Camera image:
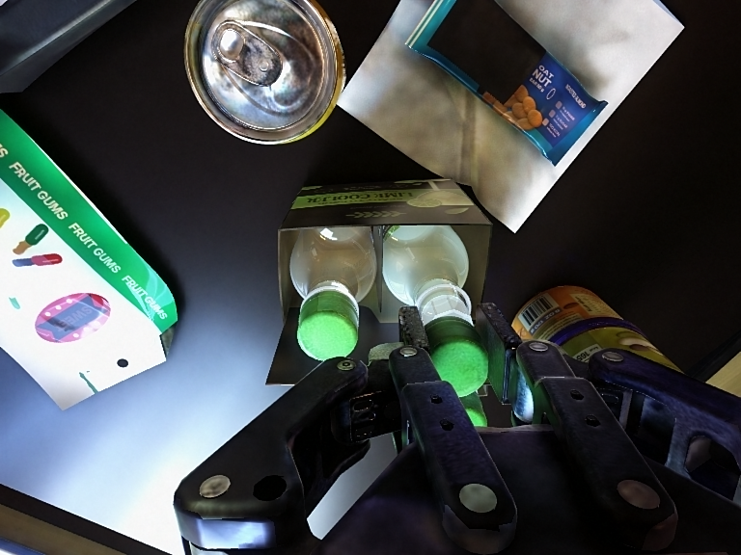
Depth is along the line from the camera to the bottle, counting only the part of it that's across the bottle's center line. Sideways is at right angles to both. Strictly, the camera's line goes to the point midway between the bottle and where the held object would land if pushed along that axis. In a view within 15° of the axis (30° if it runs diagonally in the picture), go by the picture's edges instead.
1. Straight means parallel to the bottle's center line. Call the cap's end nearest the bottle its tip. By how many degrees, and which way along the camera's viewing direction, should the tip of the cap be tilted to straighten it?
7° toward the camera
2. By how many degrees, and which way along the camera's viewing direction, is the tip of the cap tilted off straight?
7° away from the camera
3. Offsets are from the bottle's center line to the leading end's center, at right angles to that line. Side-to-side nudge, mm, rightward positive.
3.4 mm
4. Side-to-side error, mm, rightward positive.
-3.4 mm
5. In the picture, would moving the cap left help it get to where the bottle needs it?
No
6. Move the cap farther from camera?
Yes
